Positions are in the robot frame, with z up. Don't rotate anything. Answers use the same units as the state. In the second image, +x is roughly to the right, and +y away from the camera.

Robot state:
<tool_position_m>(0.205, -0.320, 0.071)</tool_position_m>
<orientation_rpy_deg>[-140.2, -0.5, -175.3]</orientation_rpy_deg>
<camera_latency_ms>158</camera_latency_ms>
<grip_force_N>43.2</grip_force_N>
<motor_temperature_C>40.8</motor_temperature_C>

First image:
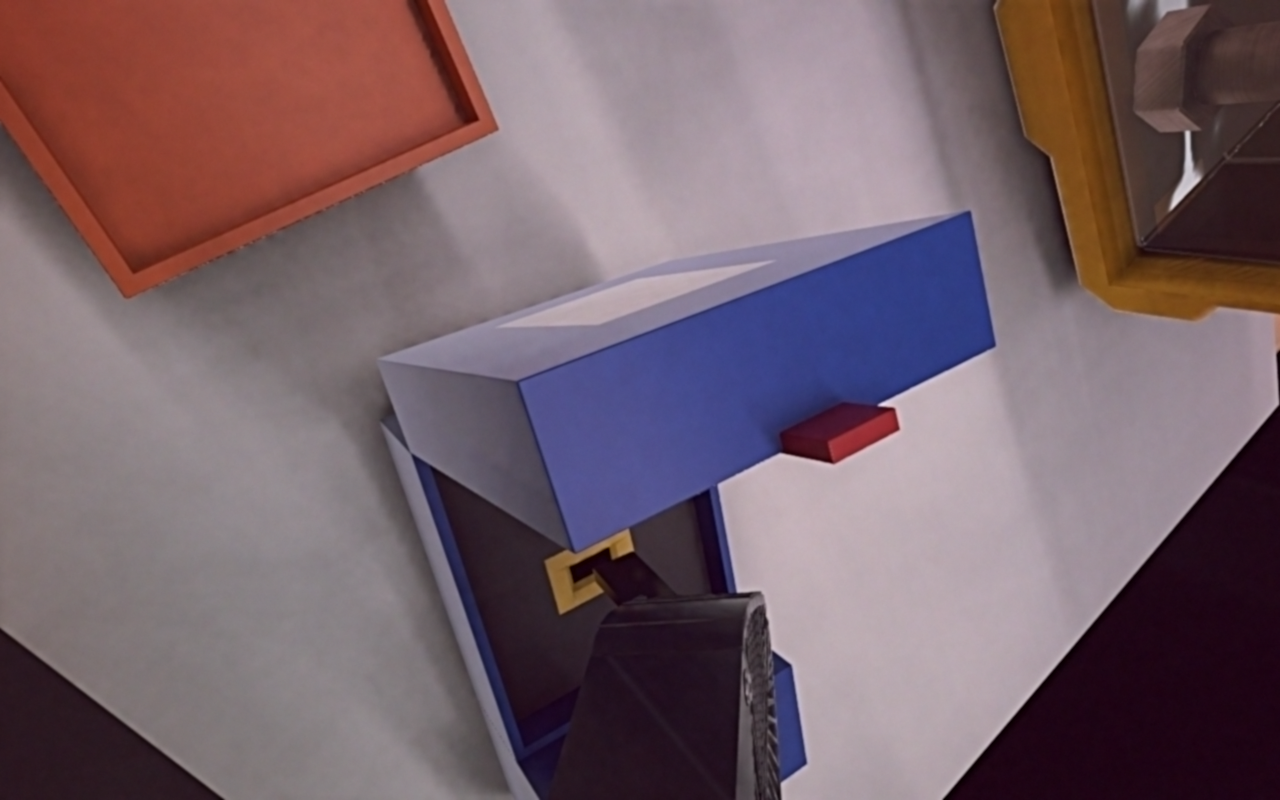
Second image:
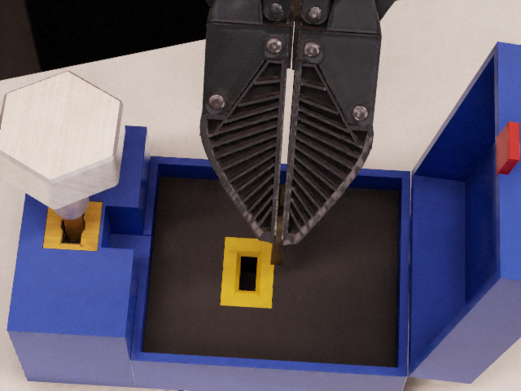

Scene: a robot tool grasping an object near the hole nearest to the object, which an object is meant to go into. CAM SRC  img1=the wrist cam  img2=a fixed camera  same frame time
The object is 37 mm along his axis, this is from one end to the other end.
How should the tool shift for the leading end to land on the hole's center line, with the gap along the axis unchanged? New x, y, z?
(0.195, -0.322, 0.071)
